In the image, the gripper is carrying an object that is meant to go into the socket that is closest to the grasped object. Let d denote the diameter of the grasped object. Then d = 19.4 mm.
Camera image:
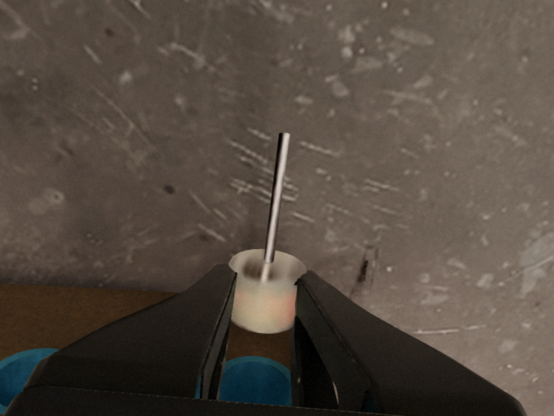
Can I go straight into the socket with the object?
Not yet. Tilt the object's back end 7° toward the camera, pivoting on its leading end. Move the object 1.7 mm away from the camera. Then push it straight in.
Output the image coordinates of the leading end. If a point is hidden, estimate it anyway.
(262, 316)
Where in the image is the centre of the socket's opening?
(255, 386)
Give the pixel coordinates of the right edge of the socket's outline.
(291, 390)
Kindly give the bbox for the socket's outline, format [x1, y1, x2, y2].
[218, 361, 291, 414]
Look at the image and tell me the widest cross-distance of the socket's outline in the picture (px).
73
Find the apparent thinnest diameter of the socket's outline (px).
53
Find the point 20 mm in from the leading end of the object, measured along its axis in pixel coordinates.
(270, 243)
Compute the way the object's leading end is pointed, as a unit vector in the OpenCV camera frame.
[-0.12, 0.95, 0.30]
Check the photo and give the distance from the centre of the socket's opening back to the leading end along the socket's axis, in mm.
25.0
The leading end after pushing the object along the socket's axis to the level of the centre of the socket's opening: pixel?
(252, 390)
